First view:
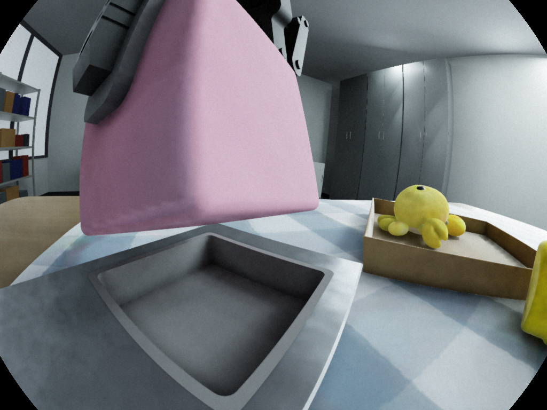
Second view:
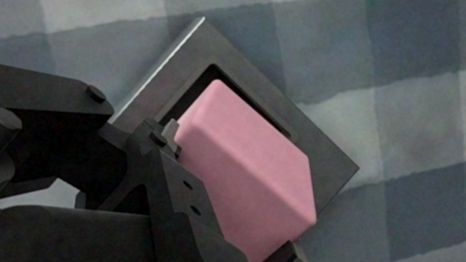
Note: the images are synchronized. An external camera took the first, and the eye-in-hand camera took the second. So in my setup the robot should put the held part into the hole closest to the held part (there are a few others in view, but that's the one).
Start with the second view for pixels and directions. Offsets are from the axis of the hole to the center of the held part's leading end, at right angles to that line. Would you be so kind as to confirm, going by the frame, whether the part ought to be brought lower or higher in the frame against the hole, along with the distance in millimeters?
Higher, 2.7 mm
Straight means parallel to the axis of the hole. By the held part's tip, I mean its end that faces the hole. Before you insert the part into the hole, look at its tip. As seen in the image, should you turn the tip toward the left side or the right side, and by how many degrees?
The left side, 19 degrees
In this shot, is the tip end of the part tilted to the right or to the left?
It's tilted to the right.
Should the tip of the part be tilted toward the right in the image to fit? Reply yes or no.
no
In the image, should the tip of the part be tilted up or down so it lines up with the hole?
down
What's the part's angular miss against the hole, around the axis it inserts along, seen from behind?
3 degrees counterclockwise
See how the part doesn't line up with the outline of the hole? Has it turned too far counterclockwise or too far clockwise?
counterclockwise
